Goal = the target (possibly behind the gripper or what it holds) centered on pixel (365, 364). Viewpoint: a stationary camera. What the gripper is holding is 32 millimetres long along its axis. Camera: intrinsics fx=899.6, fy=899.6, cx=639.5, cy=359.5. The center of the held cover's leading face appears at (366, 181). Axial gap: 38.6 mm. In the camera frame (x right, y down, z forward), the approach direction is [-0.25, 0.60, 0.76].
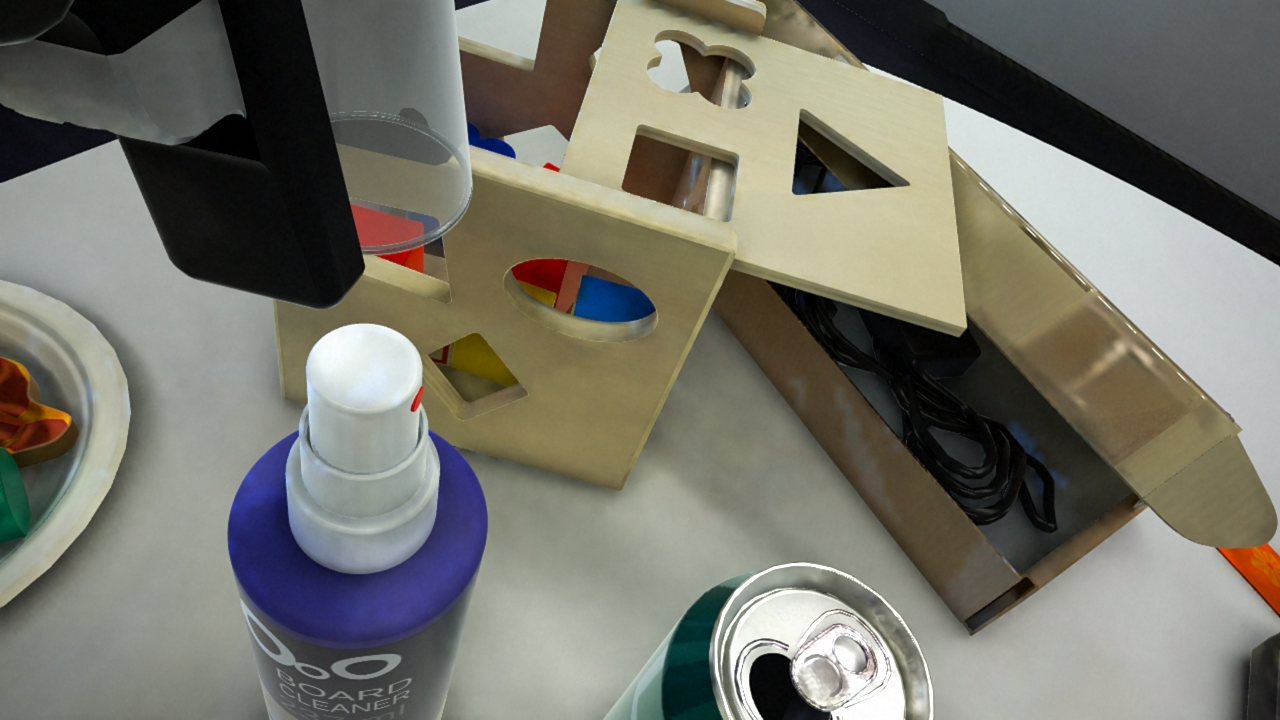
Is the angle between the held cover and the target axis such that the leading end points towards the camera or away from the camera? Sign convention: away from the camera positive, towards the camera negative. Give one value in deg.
-1
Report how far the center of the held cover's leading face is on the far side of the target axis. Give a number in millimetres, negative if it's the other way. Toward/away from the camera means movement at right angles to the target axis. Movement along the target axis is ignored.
-0.1
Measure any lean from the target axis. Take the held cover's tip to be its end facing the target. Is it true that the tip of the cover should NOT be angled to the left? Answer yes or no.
no
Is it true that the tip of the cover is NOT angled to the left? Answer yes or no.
yes
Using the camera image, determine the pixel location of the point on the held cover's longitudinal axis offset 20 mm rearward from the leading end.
(358, 39)
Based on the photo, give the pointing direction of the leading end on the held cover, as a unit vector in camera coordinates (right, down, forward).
[-0.19, 0.61, 0.77]
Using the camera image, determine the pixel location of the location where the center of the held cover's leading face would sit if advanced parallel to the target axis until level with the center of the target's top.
(363, 365)
